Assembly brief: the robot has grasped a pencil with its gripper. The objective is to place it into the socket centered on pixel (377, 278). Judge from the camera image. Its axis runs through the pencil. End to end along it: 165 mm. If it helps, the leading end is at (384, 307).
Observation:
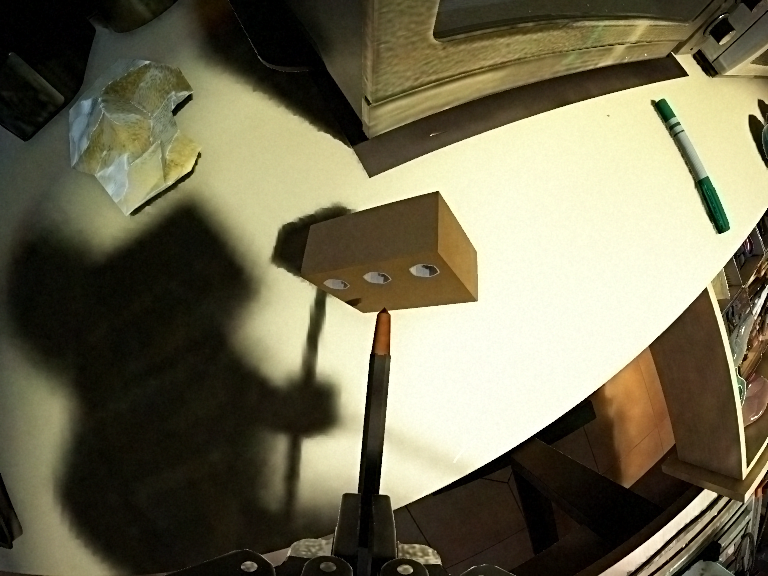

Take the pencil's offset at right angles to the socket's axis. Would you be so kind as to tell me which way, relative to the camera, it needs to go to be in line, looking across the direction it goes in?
Toward the camera

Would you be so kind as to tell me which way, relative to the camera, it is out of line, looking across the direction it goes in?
Away from the camera

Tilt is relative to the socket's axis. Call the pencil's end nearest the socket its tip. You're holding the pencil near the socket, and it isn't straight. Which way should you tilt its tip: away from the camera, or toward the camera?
away

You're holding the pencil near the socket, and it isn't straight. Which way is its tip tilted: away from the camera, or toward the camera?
toward

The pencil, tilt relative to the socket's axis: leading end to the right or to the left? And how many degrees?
0 degrees

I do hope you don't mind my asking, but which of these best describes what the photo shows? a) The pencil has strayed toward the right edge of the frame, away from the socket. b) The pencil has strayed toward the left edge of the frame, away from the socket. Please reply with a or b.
a

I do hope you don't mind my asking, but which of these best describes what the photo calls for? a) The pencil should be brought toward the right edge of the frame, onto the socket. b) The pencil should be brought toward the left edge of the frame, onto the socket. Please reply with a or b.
b

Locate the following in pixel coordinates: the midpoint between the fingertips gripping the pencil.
(366, 514)

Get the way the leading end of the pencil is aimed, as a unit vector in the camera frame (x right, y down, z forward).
[0.08, -0.95, 0.30]

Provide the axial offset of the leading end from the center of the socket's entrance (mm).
9 mm

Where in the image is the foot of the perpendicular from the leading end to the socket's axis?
(374, 301)

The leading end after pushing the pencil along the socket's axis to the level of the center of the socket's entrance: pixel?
(386, 285)

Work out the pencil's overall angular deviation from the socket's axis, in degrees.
5 degrees
